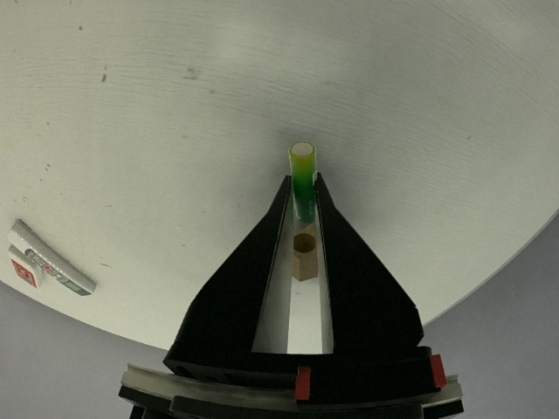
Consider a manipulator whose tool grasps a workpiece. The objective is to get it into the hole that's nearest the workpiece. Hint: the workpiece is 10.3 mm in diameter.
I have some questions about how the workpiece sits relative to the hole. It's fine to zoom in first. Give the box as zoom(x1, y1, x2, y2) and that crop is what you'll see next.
zoom(230, 140, 400, 310)
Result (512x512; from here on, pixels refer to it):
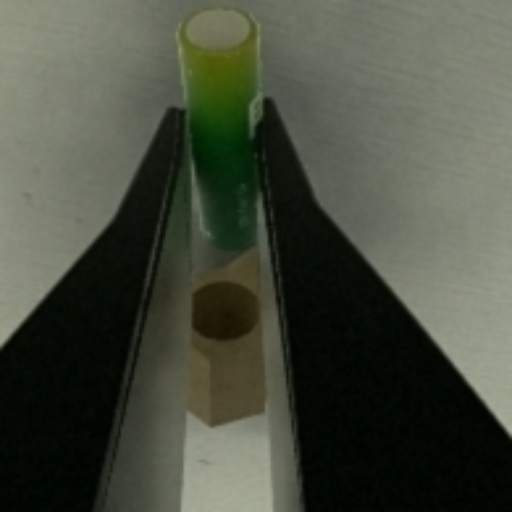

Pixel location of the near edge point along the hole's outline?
(222, 340)

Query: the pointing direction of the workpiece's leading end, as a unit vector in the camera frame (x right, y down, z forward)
[0.12, 0.59, 0.80]

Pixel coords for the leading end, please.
(232, 231)

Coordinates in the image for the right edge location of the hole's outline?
(261, 310)

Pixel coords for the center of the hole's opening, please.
(223, 310)

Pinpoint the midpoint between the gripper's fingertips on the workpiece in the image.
(228, 176)

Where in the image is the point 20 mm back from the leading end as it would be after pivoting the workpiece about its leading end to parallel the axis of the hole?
(233, 138)

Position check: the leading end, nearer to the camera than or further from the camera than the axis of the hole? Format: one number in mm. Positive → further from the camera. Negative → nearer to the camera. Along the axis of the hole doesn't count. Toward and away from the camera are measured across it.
-2

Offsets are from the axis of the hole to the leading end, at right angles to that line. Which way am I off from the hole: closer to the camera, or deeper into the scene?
Closer to the camera.

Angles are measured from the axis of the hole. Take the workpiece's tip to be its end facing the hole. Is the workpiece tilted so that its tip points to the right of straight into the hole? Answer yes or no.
yes

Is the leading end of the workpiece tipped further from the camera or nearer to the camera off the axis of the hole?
Further

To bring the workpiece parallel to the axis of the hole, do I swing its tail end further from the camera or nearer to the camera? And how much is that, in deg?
Further, 9 degrees

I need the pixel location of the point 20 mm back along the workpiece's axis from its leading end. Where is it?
(227, 154)

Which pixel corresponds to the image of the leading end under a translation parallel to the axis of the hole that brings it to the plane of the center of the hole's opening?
(230, 316)

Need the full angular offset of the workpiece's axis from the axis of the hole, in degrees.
10 degrees
